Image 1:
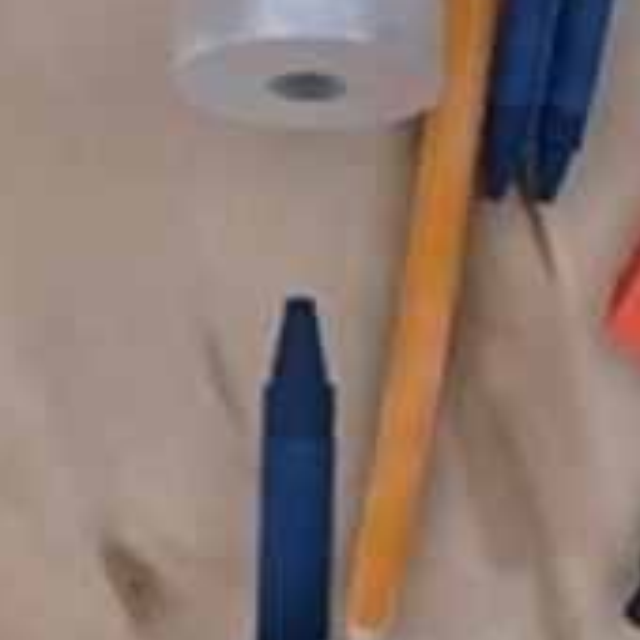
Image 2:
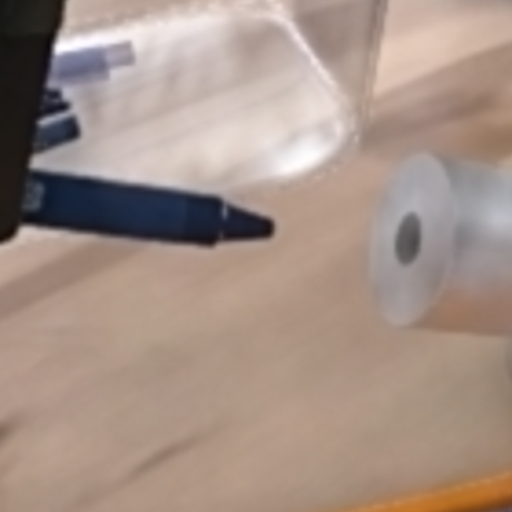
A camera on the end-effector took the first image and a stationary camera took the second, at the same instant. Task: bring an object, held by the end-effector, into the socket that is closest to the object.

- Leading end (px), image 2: [273, 229]
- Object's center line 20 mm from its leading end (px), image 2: [146, 212]
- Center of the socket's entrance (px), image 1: [307, 87]
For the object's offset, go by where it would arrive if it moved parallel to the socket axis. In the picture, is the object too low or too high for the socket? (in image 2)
It's too low in the picture.
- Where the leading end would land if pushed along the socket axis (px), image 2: [403, 248]
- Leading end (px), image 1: [299, 297]
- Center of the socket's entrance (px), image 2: [408, 239]
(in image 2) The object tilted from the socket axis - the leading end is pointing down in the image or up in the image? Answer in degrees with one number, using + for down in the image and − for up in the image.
-1
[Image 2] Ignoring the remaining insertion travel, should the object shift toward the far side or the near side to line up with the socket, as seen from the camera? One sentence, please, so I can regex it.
It should shift toward the near side.
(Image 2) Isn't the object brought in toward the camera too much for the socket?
No
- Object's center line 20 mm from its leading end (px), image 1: [297, 488]
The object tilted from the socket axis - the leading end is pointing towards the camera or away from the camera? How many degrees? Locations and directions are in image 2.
1 degree away
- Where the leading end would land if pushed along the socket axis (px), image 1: [303, 93]
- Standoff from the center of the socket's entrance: 22.7 mm
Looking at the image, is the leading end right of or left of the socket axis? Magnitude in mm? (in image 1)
0.5 mm left
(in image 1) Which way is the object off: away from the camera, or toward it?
away
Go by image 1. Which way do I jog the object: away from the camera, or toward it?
toward
